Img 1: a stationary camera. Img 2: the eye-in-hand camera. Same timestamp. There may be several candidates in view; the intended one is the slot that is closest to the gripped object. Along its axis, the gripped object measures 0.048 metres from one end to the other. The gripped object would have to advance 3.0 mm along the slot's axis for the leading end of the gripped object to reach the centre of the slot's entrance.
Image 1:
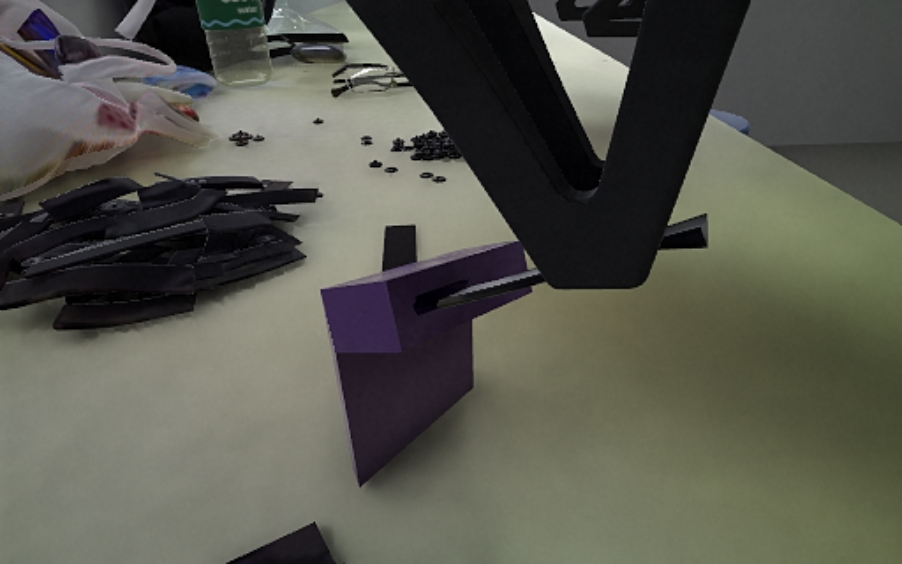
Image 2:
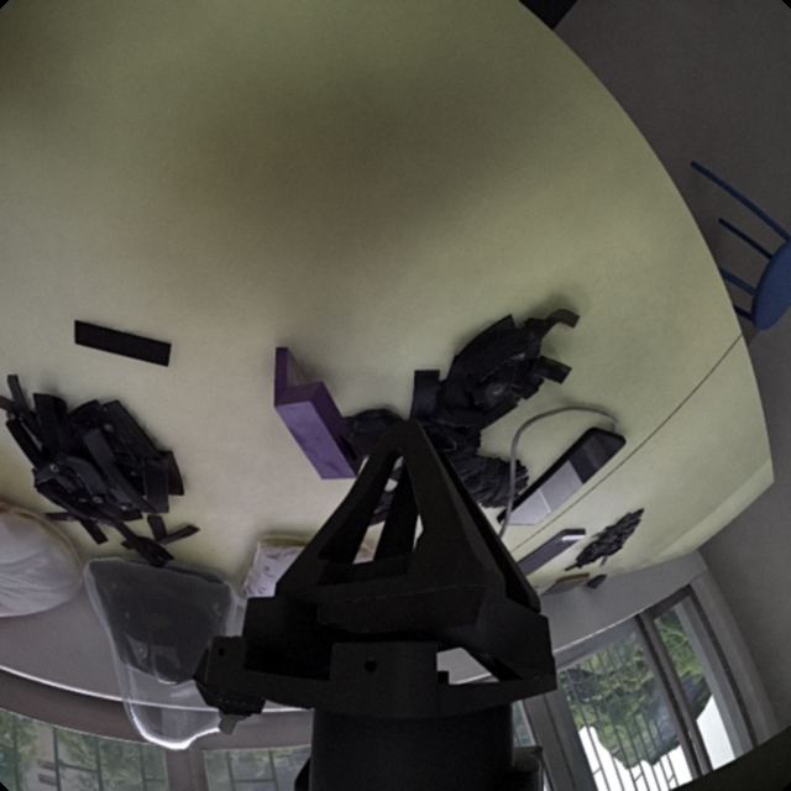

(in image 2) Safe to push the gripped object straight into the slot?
Not yet. Swing the gripped object's tail end 10 deg away from the camera, pivoting on its leading end. Then guide it straight in.
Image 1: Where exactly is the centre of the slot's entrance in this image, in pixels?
(443, 296)
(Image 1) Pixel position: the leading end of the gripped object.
(454, 297)
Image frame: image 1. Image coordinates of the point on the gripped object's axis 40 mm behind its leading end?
(655, 240)
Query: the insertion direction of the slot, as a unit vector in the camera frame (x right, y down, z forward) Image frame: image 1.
[-0.75, 0.09, 0.66]
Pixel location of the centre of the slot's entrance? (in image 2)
(348, 446)
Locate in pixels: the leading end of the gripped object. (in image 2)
(354, 446)
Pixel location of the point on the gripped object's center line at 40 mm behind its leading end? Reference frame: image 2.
(432, 439)
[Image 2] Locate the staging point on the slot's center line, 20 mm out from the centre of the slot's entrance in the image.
(388, 443)
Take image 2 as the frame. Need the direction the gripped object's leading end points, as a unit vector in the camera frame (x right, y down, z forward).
[-0.83, 0.14, 0.55]
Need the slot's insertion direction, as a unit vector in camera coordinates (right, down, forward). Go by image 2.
[-0.91, 0.13, 0.39]
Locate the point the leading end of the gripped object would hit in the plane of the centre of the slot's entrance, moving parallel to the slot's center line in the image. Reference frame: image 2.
(349, 446)
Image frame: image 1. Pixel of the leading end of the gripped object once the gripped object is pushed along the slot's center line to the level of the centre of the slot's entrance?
(443, 298)
